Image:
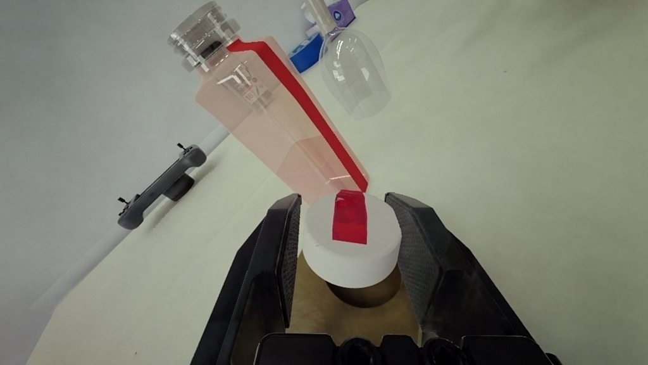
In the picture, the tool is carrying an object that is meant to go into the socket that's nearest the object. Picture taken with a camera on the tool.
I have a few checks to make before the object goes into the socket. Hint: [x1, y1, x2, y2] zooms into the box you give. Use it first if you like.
[240, 145, 460, 365]
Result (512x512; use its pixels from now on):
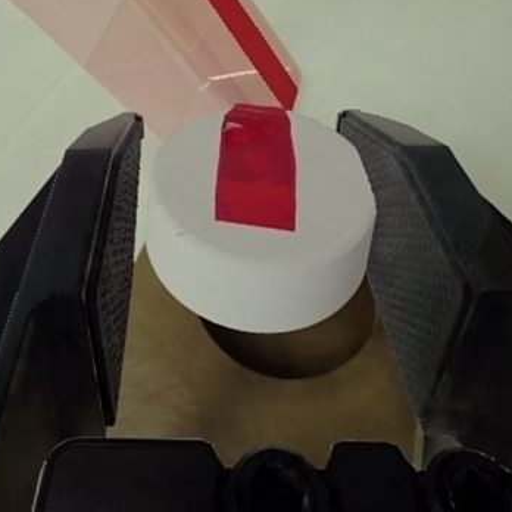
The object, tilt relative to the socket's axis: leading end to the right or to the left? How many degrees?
5 degrees left
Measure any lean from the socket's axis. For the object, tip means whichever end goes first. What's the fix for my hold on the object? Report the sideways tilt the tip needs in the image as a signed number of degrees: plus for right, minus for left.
5°
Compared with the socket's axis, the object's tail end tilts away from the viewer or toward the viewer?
away
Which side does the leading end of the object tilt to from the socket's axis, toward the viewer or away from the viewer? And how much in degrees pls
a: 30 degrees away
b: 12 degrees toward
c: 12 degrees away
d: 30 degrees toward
b
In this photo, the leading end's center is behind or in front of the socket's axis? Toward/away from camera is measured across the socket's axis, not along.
in front
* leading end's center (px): (255, 229)
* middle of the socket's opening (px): (284, 276)
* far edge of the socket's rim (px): (285, 195)
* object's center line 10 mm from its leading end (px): (260, 190)
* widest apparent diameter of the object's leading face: 224 px
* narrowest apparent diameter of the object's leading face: 176 px
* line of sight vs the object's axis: 40 degrees
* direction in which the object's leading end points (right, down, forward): [-0.01, 0.81, 0.58]
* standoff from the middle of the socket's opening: 2.69 cm
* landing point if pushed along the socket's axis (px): (257, 290)
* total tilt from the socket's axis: 12 degrees
